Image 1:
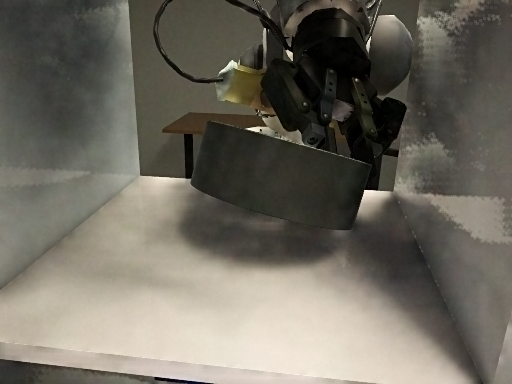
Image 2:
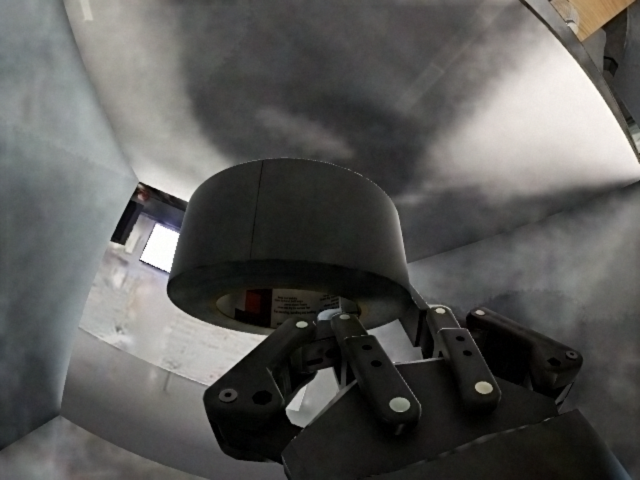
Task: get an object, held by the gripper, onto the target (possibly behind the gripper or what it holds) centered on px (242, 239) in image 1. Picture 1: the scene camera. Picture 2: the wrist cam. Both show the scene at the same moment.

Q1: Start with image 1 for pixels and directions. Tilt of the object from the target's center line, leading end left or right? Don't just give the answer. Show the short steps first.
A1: Leading end at (271, 203)
30 mm back along its center line: (281, 166)
If it were straight, that would be at (272, 166)
The difference has a component of 9.6 px right
At about 1.32 px/mm, that's 9.6 / 1.32 = 7.3 mm
Its rear end leans asin(7.3 / 30) = 14° that way, so its leading end points left
Final answer: left
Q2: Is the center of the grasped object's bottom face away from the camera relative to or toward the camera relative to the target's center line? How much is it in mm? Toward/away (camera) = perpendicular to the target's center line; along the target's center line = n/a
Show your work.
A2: Image 1: leading end at (271, 203), target at (242, 239)
Image 2: leading end at (291, 235), target at (279, 164)
Let g be the gap along the axis, d the offset away from image 1's camera, and s the offset to the right in image 1
s ≈ 22.4 mm
In image 1 it looks 27.6 mm out along the axis: 0.9 g + 0.44 d - 0.01 s = 27.6
In image 2 it looks 35.8 mm out along the axis: 0.86 g - 0.51 d - 0.07 s = 35.8
Solving: g = 36.6 mm, d = -11.6 mm
Final answer: toward, 11.6 mm
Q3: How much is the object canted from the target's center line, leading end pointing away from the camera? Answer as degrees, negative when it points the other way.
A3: -14
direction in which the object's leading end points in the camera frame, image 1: [-0.26, 0.96, 0.10]
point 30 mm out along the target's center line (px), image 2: (261, 205)
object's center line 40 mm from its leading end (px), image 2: (288, 298)
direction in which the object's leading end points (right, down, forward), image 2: [0.00, -0.86, 0.51]
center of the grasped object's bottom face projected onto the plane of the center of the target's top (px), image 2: (309, 185)
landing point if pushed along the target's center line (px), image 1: (269, 246)
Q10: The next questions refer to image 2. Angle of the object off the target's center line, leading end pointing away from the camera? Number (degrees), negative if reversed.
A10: 15
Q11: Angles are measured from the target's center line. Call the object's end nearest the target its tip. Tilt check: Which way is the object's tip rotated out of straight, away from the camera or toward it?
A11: The tip is rotated 15° away from the camera.
